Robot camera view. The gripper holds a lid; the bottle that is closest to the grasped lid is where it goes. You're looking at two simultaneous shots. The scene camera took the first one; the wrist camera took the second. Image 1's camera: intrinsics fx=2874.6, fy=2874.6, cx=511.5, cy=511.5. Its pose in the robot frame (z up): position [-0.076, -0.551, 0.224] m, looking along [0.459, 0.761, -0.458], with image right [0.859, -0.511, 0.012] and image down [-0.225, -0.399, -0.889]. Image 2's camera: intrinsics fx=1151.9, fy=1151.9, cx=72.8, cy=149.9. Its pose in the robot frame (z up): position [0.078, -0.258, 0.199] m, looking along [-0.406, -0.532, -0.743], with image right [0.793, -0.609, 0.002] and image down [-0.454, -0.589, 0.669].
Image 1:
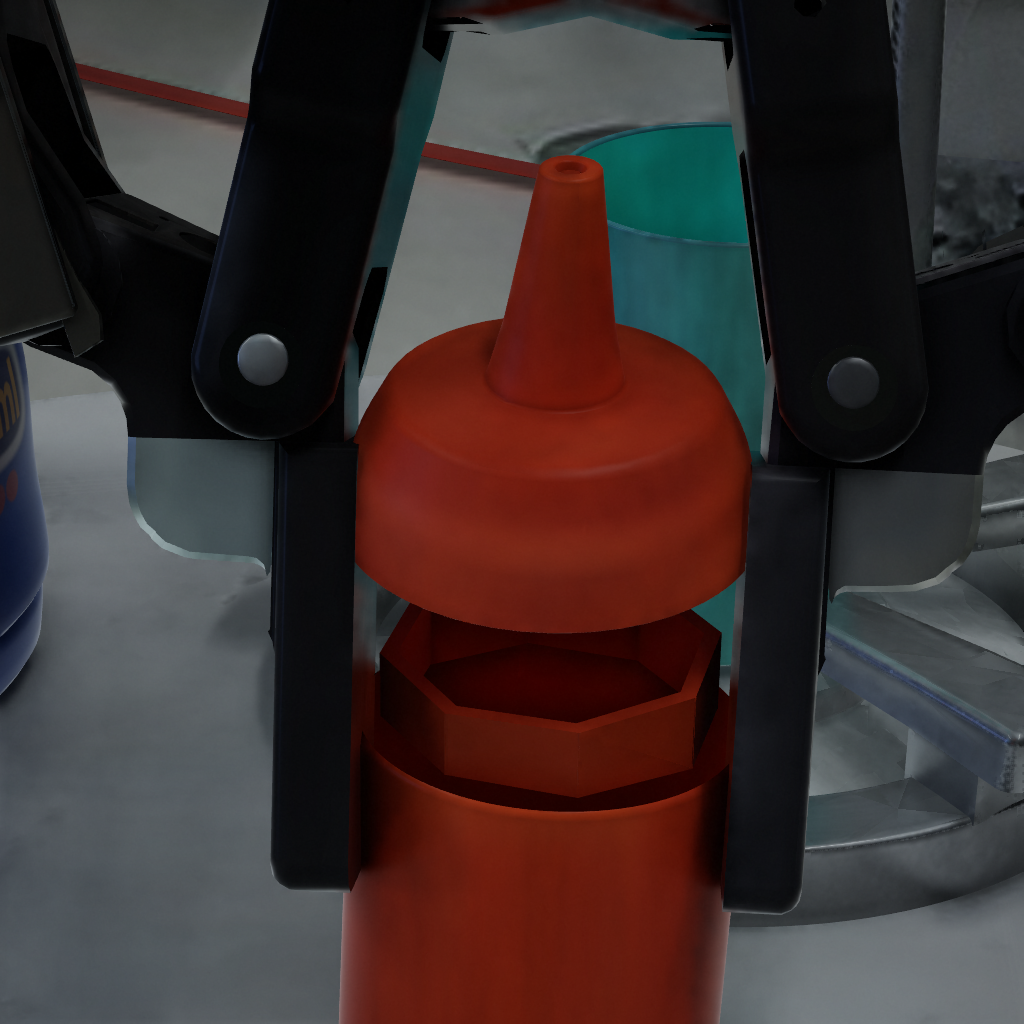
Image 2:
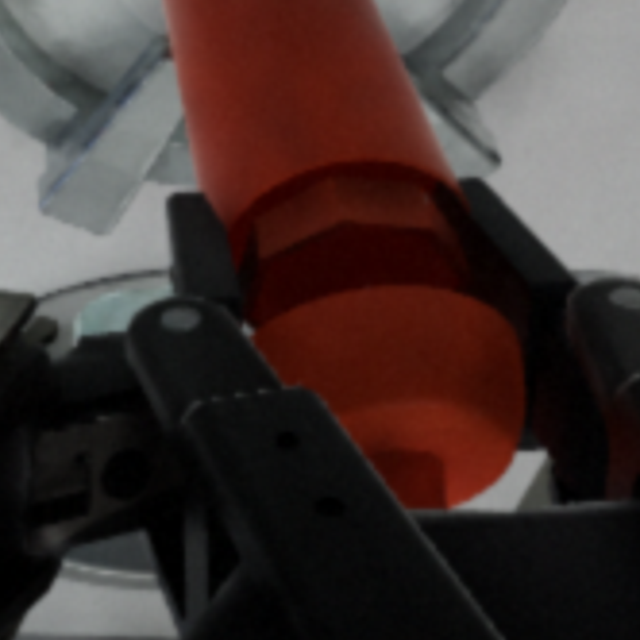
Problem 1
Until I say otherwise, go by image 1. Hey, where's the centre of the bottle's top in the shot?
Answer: (553, 642)

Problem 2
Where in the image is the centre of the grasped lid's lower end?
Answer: (549, 523)

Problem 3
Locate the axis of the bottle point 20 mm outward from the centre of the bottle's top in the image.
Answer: (557, 432)

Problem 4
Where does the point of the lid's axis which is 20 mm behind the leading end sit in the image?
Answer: (552, 311)

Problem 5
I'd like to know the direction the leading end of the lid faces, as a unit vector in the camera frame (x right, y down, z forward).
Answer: [-0.01, 0.85, 0.52]

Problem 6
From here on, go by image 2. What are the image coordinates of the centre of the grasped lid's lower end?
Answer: (368, 372)

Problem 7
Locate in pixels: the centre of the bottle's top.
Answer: (355, 299)

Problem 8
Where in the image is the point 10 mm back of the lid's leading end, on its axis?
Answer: (383, 447)

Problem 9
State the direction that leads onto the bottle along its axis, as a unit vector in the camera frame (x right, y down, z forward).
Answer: [0.00, -0.67, 0.74]

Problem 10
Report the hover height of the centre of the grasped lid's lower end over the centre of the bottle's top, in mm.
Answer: 12 mm

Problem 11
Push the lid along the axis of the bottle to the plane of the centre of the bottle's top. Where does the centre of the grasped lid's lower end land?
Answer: (350, 299)

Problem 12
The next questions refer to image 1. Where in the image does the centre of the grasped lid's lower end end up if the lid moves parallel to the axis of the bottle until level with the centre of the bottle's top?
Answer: (546, 643)

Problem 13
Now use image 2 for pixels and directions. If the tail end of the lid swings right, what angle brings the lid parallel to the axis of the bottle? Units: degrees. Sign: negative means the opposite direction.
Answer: 1.0

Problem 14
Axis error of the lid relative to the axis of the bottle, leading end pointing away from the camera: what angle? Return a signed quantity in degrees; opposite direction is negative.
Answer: -3.9

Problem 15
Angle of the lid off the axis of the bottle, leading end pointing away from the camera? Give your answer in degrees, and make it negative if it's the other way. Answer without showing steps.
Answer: -3.9

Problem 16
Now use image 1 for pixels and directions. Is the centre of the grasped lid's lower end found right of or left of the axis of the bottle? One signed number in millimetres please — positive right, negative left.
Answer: -1
